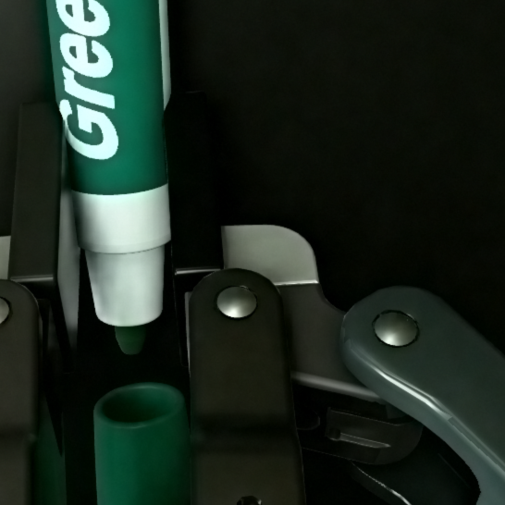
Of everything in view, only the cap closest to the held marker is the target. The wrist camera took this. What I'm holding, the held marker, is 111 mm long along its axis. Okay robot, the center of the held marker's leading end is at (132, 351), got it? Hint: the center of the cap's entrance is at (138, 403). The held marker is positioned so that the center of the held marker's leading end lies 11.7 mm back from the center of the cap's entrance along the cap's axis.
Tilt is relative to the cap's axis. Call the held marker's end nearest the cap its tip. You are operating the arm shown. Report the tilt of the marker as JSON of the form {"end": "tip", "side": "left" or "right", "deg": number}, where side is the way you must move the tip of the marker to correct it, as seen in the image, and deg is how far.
{"end": "tip", "side": "right", "deg": 4}
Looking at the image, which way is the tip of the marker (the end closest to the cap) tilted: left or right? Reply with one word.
left
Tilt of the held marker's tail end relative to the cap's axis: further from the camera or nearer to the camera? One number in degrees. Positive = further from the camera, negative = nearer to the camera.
-1
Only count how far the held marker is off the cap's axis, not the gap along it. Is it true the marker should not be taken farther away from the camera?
No
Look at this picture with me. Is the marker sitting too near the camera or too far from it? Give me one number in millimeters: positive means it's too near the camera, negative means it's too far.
+3 mm
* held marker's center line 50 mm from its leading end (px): (110, 54)
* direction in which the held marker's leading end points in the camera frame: [0.07, 0.93, 0.37]
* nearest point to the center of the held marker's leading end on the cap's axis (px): (129, 343)
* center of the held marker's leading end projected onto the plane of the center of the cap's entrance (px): (141, 412)
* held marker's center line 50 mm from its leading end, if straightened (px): (87, 56)
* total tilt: 4 degrees
